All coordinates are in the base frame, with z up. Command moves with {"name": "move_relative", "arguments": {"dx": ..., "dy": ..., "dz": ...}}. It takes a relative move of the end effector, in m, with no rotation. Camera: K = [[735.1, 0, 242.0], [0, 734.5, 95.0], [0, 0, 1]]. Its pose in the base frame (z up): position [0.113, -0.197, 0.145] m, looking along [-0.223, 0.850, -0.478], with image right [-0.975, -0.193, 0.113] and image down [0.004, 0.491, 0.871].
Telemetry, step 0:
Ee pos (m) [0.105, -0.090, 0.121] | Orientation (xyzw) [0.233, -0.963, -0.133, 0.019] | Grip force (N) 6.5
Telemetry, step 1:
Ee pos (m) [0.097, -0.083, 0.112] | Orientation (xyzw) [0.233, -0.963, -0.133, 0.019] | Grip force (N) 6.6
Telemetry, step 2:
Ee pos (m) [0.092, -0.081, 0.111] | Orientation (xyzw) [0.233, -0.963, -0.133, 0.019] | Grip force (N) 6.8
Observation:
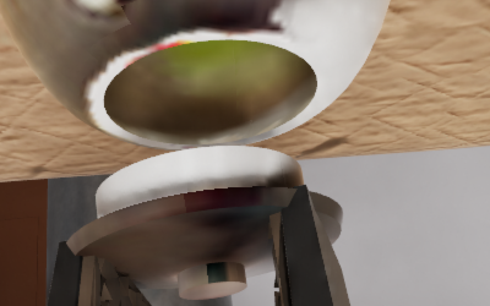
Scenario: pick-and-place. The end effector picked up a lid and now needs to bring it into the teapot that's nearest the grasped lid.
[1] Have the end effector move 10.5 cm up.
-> {"name": "move_relative", "arguments": {"dx": 0.000, "dy": 0.000, "dz": 0.105}}

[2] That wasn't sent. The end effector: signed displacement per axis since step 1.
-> [-0.005, 0.002, -0.001]
